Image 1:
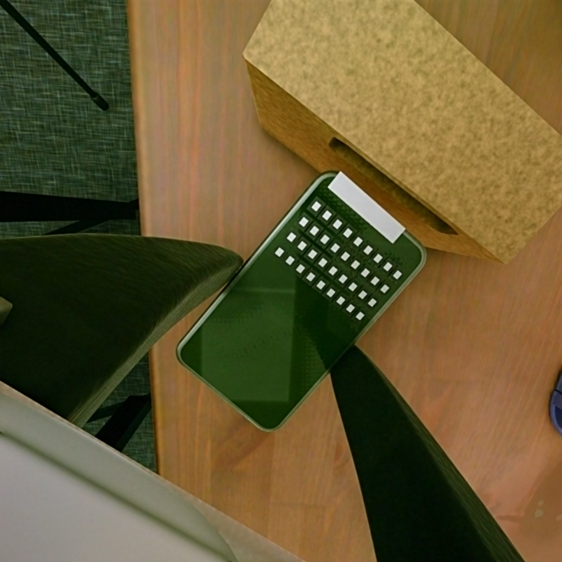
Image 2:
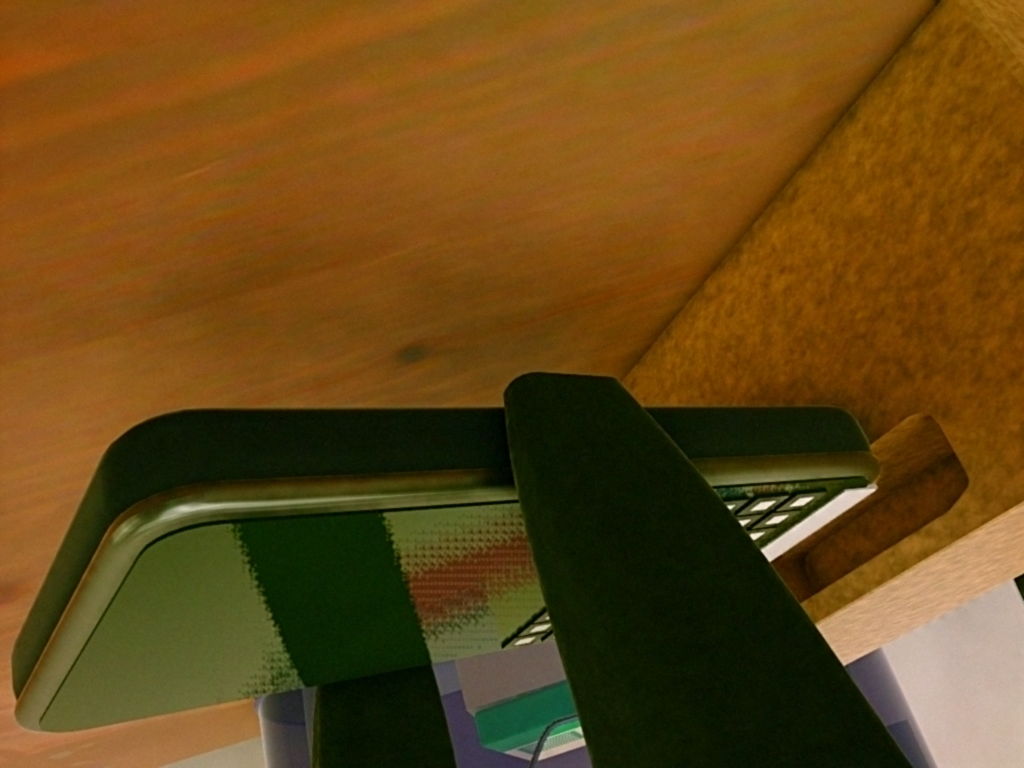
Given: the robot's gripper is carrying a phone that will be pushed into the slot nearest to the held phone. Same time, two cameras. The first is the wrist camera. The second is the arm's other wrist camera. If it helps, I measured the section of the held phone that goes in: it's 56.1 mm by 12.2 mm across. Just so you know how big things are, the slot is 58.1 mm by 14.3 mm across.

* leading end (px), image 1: (379, 208)
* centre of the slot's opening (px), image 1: (392, 189)
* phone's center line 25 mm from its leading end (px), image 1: (338, 258)
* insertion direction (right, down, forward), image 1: [0.57, -0.80, -0.20]
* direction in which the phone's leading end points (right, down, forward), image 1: [0.61, -0.78, -0.16]
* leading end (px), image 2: (770, 521)
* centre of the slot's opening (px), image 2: (819, 537)
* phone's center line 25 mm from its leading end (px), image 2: (647, 535)
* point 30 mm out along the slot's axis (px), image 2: (666, 555)
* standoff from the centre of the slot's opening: 7.0 mm
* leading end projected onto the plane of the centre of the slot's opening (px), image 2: (803, 517)
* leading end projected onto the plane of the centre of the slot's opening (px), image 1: (390, 192)

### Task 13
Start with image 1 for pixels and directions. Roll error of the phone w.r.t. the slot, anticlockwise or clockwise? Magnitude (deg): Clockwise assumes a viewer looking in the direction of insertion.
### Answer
0°

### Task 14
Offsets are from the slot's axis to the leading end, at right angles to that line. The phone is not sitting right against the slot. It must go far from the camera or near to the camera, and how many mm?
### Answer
Near to the camera, by 4.4 mm.

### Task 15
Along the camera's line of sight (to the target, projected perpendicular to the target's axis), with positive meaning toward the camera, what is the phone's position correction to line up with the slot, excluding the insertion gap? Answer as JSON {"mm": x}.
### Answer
{"mm": 4.4}

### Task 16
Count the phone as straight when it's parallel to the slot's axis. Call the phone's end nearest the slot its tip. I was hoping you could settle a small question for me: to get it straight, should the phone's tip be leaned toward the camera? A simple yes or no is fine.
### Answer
Yes

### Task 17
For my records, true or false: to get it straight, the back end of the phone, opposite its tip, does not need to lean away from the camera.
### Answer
False

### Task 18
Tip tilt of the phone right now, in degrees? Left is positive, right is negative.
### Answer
-2°

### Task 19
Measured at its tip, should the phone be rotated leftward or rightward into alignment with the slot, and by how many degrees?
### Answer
Leftward, 2°

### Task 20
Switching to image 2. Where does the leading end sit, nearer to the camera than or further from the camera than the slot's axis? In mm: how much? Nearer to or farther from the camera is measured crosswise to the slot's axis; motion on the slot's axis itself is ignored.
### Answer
2.9 mm further

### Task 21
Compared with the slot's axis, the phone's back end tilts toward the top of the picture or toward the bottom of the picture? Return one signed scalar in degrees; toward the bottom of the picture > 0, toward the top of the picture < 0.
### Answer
+1
